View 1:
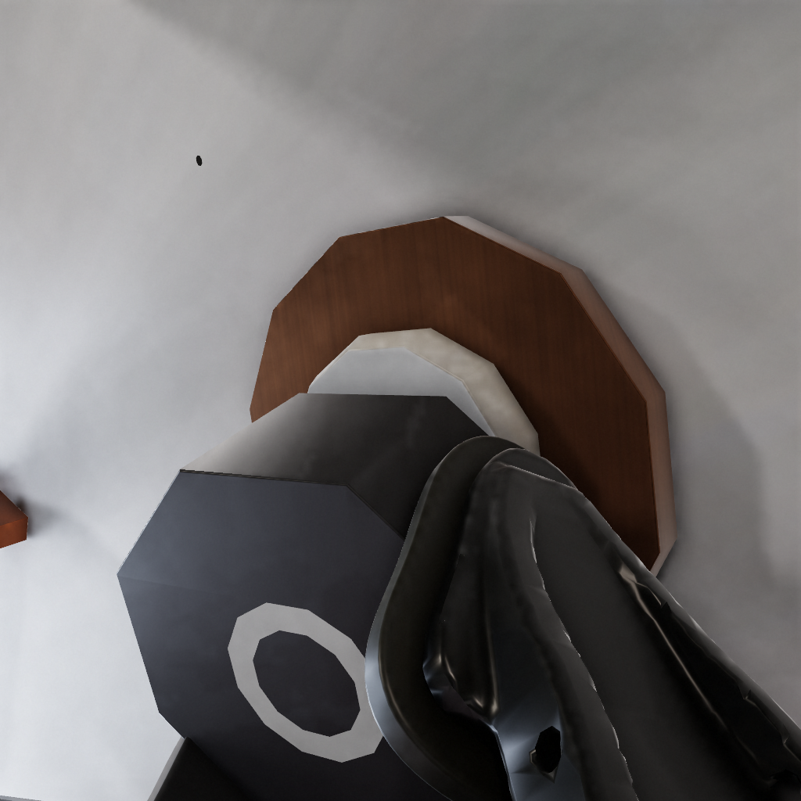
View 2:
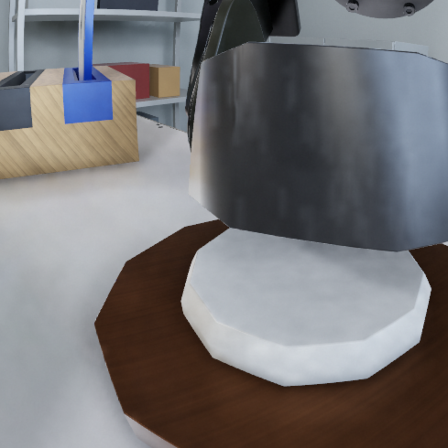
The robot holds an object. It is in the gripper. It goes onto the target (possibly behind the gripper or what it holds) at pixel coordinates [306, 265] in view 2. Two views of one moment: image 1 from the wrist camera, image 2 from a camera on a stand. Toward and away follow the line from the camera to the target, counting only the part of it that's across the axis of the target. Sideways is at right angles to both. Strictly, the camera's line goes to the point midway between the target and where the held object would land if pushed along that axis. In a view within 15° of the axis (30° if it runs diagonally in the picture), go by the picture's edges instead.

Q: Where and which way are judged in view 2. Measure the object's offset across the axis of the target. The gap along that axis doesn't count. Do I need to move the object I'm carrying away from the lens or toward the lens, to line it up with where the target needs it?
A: I need to move it toward the lens.

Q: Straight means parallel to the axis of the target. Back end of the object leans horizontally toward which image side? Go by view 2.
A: Right

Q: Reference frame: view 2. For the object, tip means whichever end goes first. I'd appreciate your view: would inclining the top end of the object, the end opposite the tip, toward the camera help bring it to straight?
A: Yes

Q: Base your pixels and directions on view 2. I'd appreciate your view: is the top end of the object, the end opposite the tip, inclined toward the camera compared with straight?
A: No

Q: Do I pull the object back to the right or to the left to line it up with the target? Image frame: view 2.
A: left
